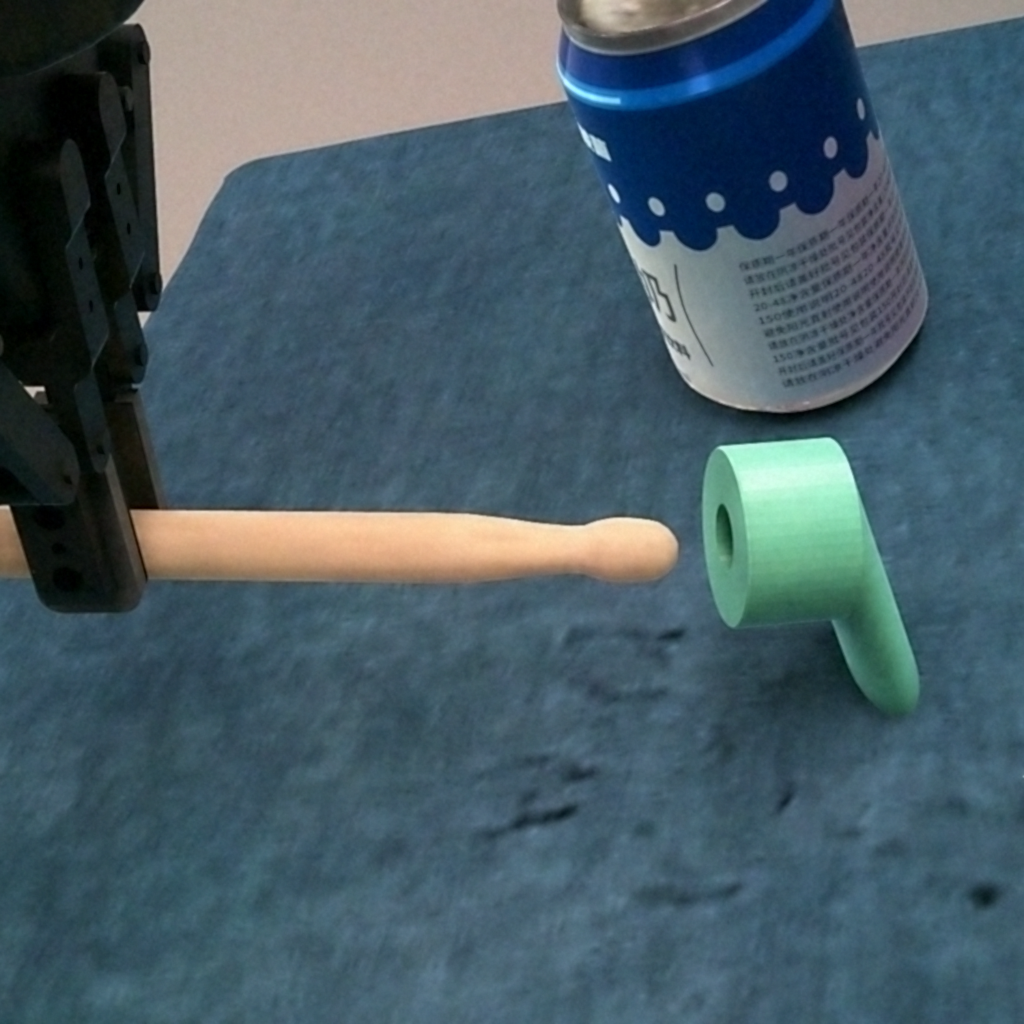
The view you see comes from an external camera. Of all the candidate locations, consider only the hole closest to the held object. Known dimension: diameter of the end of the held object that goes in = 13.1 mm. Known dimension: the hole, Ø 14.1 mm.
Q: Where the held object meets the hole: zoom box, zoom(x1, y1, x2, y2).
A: zoom(420, 330, 820, 730)
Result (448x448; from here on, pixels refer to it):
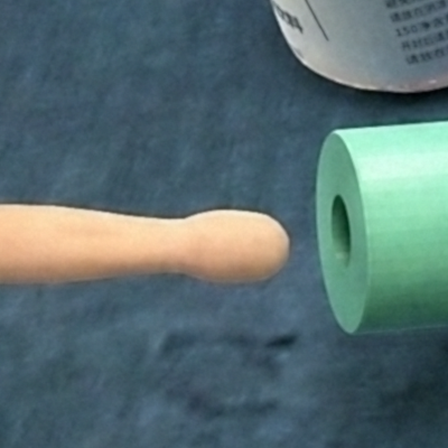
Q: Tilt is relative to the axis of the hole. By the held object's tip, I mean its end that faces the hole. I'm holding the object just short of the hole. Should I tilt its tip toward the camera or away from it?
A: Away from the camera.
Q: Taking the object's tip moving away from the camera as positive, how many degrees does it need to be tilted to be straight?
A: 15°
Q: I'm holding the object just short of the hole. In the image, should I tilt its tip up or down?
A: Up
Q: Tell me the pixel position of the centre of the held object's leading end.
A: (288, 247)
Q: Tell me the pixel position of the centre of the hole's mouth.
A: (340, 232)
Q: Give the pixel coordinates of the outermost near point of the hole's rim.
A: (350, 231)
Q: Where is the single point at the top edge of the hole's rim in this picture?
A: (337, 193)
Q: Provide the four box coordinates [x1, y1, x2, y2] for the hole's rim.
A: [331, 194, 351, 271]
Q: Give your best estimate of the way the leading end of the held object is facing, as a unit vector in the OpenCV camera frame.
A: [0.99, 0.01, -0.12]
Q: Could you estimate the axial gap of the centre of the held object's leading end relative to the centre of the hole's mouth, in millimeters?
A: 10 mm
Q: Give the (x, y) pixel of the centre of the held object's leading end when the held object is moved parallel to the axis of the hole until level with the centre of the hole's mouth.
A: (339, 243)
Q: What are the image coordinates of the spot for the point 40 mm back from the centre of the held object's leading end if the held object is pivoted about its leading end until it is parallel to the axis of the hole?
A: (70, 266)
